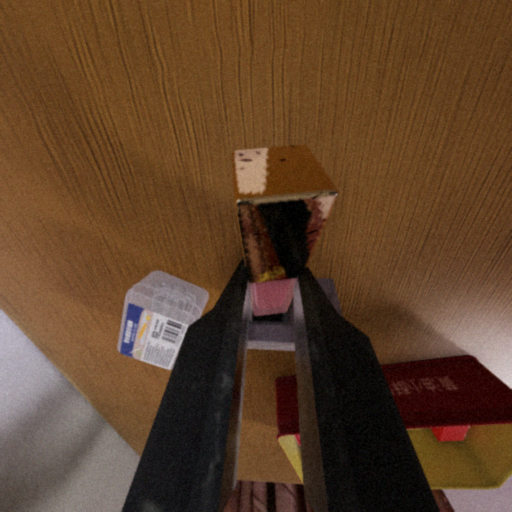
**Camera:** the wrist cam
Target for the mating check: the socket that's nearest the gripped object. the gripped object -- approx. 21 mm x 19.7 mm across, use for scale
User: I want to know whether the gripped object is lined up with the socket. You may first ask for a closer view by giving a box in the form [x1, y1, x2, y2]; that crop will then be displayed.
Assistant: [140, 140, 320, 320]
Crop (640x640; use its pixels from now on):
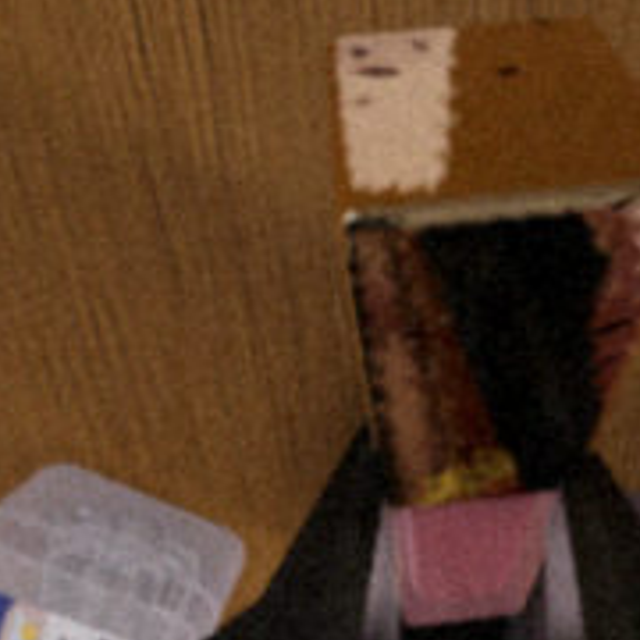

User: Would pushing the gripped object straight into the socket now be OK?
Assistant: Not yet. Twist the gripped object 9 degrees clockwise, as seen from its rear end. Then push it straight in.

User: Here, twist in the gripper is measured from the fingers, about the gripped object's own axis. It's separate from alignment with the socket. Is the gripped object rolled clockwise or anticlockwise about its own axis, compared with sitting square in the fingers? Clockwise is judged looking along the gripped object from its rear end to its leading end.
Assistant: anticlockwise
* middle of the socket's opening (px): (455, 574)
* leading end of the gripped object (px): (454, 560)
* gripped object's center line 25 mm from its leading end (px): (459, 498)
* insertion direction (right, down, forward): [0.04, 0.59, 0.81]
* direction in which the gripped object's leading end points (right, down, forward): [0.03, 0.57, 0.82]
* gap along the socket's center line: 6.5 mm
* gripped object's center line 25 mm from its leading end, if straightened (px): (458, 494)
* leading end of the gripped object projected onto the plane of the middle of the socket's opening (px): (453, 573)
